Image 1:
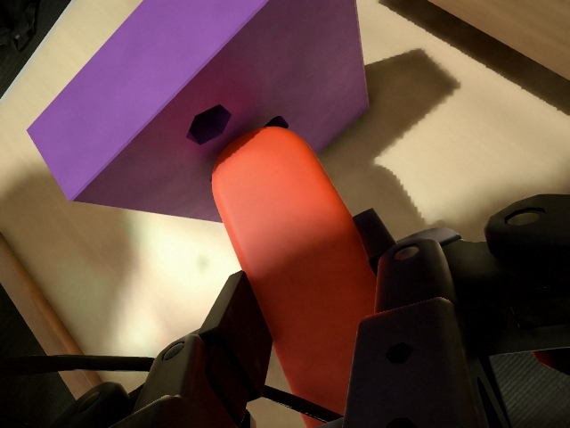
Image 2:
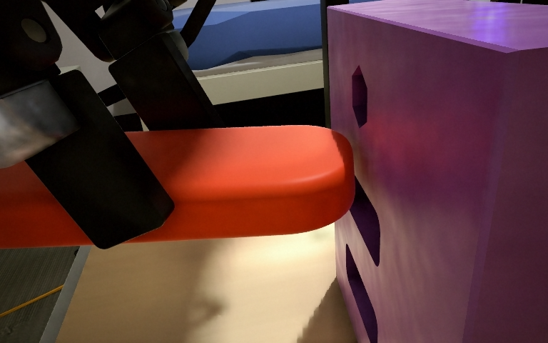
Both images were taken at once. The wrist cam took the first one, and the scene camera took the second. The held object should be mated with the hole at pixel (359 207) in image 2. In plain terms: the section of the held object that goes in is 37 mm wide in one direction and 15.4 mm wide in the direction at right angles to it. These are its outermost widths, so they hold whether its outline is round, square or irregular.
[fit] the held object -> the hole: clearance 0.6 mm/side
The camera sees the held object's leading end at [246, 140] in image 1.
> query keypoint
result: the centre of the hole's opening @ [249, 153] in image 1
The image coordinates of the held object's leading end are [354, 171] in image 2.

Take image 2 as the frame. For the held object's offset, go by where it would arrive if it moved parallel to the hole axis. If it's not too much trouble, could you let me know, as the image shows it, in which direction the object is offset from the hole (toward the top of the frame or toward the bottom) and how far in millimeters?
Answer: Toward the top of the frame, 10 mm

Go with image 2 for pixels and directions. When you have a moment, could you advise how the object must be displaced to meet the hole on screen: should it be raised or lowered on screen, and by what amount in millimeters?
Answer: Lowered, 10 mm

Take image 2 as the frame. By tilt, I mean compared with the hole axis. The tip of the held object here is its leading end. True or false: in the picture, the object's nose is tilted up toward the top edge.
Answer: False

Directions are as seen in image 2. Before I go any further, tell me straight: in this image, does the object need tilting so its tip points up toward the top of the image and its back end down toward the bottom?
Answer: Yes

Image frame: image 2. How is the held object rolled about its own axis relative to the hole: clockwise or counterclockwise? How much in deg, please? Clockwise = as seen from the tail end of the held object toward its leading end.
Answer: clockwise, 4°

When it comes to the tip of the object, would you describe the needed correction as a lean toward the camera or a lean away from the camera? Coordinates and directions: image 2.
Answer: Away

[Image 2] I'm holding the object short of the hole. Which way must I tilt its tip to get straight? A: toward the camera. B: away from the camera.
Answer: B

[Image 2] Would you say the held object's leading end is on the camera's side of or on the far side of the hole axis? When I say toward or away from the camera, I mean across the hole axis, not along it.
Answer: camera's side

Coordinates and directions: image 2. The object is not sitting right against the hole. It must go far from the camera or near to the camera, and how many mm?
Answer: Far from the camera, by 10 mm.
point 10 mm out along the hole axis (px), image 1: [264, 171]
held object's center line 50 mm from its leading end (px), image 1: [309, 267]
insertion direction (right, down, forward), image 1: [-0.61, -0.75, 0.25]
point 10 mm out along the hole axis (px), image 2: [325, 211]
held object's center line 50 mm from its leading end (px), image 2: [178, 179]
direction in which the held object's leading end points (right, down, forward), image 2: [0.98, -0.05, -0.19]
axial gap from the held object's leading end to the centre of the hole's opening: 2 mm
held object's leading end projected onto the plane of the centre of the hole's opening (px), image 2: [363, 170]
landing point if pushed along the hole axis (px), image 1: [242, 136]
